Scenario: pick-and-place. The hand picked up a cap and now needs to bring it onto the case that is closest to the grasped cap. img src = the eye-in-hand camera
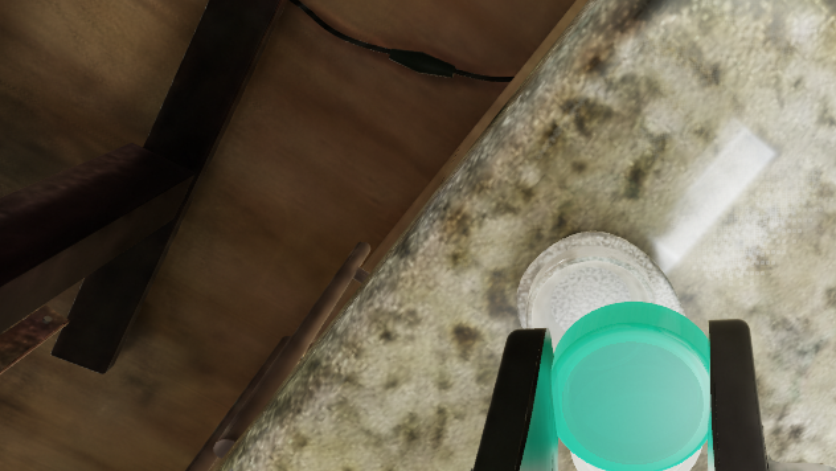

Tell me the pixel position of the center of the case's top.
(592, 315)
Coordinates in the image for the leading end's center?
(635, 377)
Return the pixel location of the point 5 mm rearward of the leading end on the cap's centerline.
(633, 393)
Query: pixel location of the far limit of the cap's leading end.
(644, 449)
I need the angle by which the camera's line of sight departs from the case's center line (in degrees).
29
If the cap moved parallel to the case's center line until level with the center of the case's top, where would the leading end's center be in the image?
(623, 317)
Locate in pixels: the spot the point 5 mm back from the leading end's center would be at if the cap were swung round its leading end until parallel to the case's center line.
(638, 393)
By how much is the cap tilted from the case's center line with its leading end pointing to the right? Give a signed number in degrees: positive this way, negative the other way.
+9
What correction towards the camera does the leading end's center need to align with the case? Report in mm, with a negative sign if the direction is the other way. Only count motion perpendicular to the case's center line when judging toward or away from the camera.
+1.7
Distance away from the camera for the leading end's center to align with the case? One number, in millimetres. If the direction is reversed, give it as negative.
-1.7
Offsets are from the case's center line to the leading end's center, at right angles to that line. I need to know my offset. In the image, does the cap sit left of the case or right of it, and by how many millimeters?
Right of it, 6.5 mm
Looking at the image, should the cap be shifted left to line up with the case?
Yes
